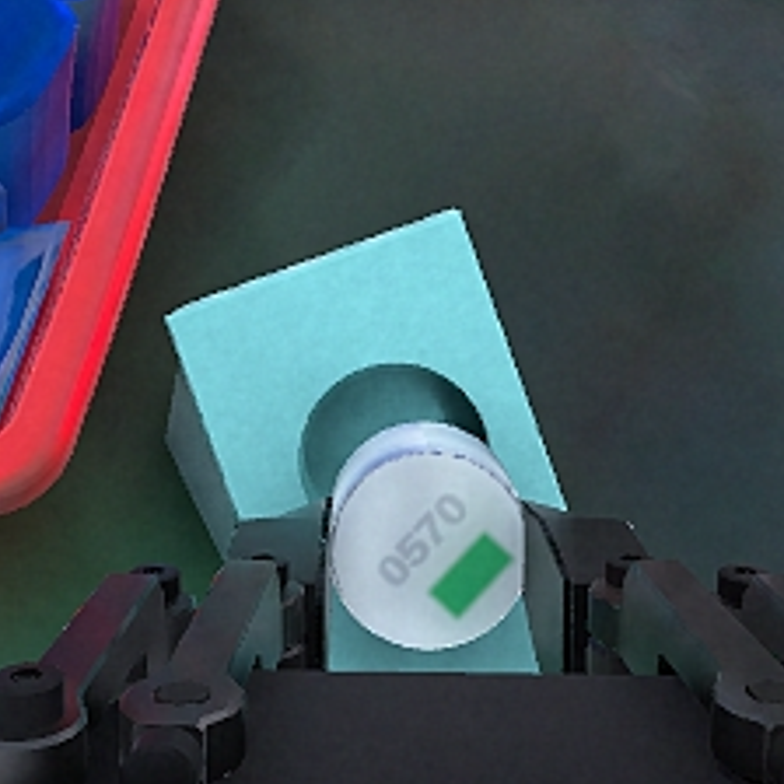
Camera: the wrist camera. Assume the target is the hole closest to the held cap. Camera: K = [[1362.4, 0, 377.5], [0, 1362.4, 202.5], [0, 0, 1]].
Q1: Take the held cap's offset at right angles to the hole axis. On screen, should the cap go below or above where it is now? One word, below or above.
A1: above

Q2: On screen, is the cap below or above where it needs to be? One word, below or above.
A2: below

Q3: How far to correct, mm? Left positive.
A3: 5 mm
